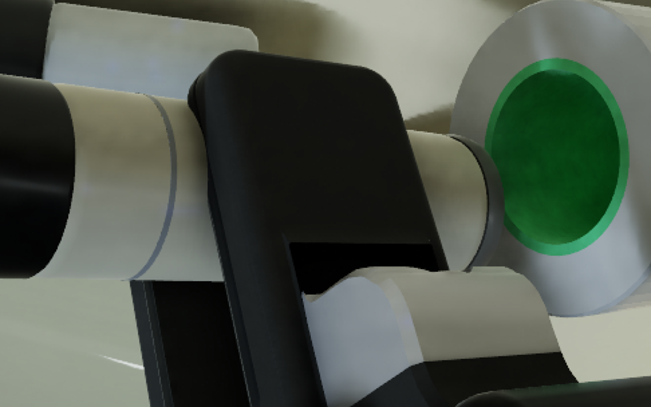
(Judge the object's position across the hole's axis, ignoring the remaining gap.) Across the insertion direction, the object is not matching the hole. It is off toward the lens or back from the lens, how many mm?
Back from the lens, 6.6 mm.

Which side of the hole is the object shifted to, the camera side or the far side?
The far side, 6.6 mm.

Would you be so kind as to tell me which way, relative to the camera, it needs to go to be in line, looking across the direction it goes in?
Toward the camera

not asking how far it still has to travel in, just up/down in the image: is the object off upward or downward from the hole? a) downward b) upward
a

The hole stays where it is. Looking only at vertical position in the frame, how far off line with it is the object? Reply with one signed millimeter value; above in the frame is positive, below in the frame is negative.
-6.3 mm

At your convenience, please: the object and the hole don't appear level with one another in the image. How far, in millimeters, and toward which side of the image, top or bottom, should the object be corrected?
Toward the top, 6.3 mm

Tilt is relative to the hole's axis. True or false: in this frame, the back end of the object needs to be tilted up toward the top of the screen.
False

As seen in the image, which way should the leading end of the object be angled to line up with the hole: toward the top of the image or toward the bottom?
top

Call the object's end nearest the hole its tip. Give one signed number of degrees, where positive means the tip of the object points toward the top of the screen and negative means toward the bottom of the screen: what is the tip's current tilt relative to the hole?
-5
